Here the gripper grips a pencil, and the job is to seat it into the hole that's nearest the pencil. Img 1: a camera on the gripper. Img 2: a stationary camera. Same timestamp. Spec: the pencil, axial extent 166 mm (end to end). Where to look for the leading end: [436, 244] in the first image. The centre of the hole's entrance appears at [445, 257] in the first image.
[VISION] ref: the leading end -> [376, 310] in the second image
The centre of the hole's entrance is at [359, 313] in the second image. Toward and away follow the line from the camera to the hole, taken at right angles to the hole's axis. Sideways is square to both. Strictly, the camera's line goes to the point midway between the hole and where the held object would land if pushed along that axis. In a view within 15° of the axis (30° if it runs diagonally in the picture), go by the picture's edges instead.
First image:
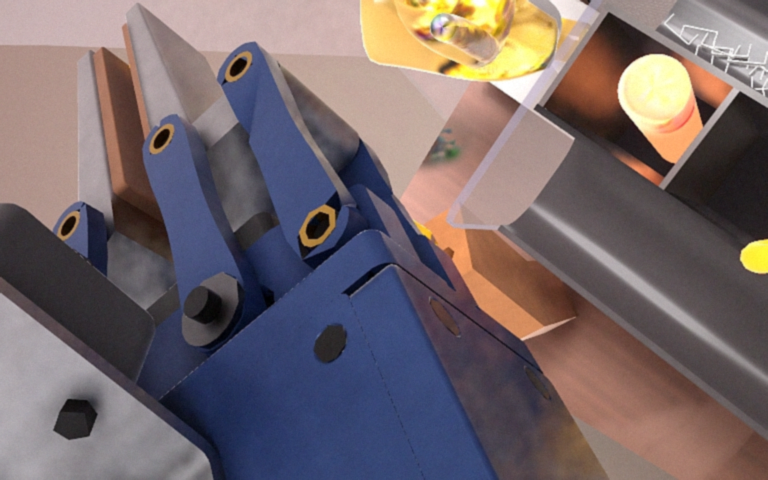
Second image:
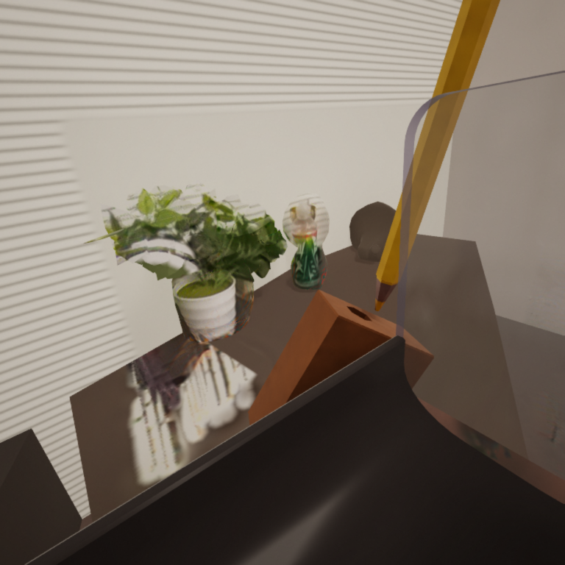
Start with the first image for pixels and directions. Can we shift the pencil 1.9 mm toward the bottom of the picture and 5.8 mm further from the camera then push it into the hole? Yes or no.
No. That move goes the wrong way. Tilt the pencil's tail end 4° toward the top of the picture and 21° further from the camera, pivoting on its leading end. Move the pencil 1.9 mm toward the bottom of the picture and 5.8 mm nearer to the camera. Then guide it straight in.
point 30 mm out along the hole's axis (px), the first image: [398, 220]
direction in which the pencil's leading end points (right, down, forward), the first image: [0.48, 0.26, 0.84]
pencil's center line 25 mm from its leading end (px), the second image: [400, 238]
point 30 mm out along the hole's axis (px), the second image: [410, 230]
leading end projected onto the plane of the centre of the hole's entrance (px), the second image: [371, 318]
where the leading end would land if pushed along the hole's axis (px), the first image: [441, 247]
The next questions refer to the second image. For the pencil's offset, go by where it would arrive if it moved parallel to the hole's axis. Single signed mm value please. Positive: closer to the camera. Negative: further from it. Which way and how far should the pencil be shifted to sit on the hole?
4.4
